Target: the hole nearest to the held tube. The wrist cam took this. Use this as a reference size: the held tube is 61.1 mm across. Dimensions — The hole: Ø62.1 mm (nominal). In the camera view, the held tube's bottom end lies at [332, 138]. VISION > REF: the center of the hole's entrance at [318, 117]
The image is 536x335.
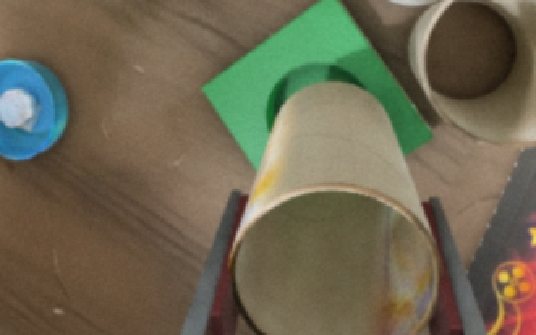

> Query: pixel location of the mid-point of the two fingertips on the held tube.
[333, 219]
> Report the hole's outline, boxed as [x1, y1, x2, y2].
[266, 62, 373, 171]
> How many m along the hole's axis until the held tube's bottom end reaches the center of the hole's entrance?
Unclear from this far: roughly 0.0110 to 0.0350 m. A closer look would settle it.
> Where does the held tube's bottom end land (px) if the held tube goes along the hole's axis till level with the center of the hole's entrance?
[337, 129]
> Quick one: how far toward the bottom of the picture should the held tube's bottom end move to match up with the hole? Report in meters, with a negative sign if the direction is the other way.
-0.0063
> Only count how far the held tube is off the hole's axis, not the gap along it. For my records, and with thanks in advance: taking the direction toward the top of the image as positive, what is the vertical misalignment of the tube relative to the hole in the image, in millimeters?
-6.3 mm
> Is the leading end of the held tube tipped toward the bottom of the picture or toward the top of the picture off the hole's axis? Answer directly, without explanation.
up
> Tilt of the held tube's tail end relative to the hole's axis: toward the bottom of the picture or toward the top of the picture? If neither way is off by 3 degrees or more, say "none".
down
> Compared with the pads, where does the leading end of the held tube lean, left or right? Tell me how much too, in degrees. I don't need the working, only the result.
0 degrees
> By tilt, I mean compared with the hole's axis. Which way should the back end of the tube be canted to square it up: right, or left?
It should be canted left.
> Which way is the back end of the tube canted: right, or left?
It's canted right.
